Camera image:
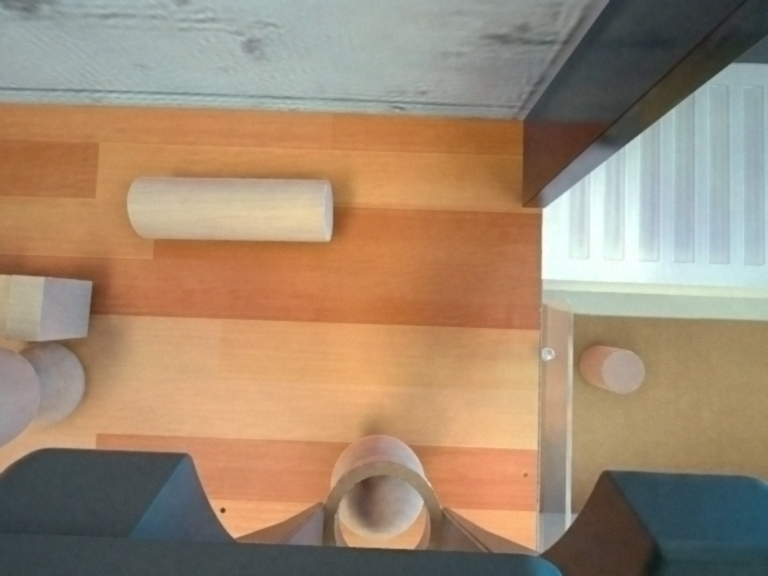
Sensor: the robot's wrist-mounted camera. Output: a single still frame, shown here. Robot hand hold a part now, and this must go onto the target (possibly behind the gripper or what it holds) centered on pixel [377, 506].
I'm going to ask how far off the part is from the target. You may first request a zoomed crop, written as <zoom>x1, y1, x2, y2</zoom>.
<zoom>250, 386, 440, 576</zoom>
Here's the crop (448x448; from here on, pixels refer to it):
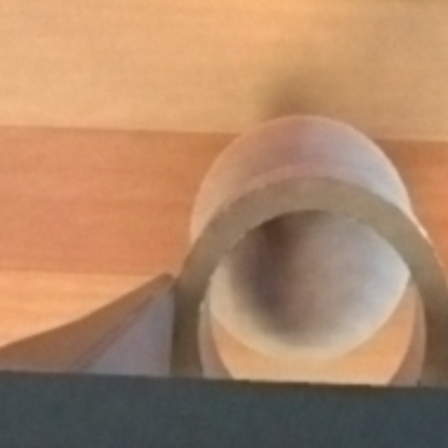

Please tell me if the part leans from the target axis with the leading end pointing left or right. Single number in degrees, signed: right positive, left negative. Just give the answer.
0

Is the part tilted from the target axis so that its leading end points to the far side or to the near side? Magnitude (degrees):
12° to the far side

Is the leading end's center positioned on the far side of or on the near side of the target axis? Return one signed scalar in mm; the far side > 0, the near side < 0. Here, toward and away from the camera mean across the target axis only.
-0.4

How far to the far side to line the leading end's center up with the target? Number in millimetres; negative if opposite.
0.4
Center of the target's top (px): (299, 284)
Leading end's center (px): (312, 303)
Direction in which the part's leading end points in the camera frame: [0.00, 0.26, 0.97]
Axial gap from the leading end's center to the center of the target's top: 6.9 mm
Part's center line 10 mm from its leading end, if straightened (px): (311, 337)
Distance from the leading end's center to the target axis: 2.1 mm
